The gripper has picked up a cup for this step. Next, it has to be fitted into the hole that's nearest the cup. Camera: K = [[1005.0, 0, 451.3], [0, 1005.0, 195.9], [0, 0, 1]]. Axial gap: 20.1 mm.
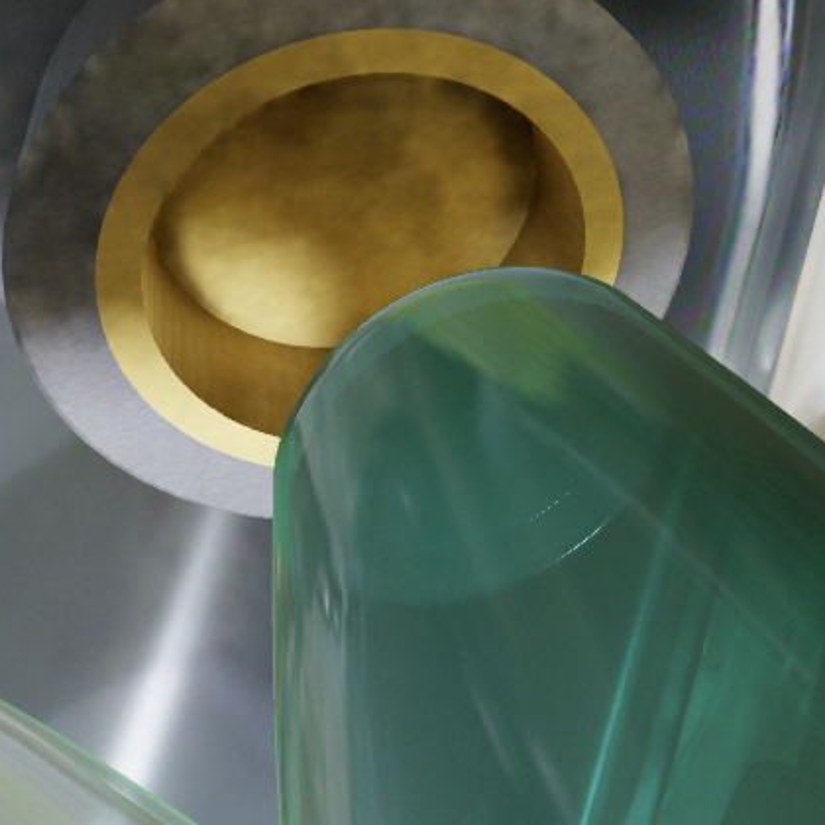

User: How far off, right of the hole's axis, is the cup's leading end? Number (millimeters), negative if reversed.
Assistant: 6.9
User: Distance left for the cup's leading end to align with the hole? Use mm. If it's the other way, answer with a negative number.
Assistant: 6.9
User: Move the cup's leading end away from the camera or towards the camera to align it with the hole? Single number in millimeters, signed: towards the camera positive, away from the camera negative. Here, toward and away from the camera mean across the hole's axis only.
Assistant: 16.0
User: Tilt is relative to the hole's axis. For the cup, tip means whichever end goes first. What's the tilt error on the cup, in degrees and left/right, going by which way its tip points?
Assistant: 6° left
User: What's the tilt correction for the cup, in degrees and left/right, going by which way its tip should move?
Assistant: 6° right
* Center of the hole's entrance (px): x=374, y=278
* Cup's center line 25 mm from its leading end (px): x=537, y=552
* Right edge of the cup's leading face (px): x=640, y=348
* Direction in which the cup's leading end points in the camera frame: [-0.33, -0.49, 0.81]
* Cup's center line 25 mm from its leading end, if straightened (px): x=519, y=557
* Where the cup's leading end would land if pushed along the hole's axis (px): x=440, y=338
